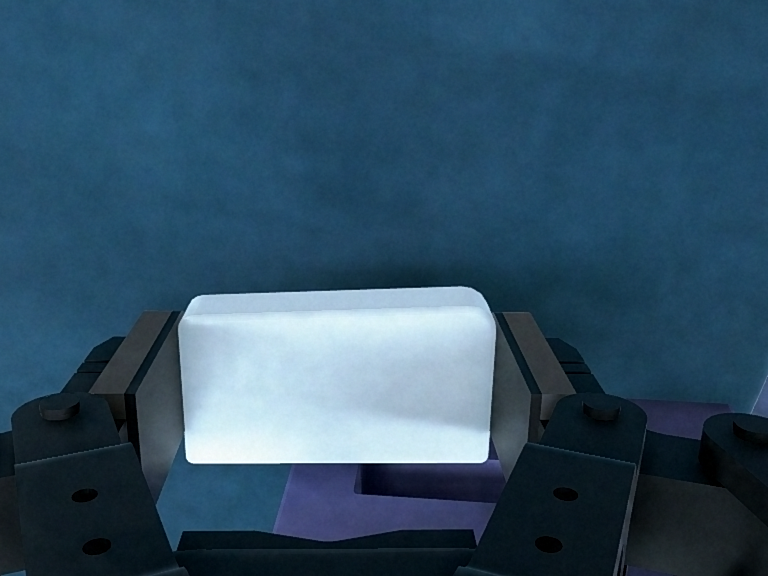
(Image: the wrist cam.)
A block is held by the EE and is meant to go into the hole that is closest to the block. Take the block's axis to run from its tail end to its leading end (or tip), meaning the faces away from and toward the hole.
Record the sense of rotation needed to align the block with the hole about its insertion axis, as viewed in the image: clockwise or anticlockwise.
clockwise
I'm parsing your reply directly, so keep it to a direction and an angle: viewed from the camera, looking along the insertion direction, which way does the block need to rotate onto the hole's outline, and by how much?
clockwise 7°
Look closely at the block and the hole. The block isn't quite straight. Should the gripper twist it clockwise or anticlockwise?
clockwise
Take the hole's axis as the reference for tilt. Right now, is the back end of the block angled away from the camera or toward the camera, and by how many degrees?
Away from the camera, 9 degrees
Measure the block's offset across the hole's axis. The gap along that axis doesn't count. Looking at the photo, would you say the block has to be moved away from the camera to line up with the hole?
Yes
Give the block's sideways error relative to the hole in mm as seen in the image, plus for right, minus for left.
-31.5 mm
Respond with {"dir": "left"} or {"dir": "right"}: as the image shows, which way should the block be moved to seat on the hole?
{"dir": "right"}
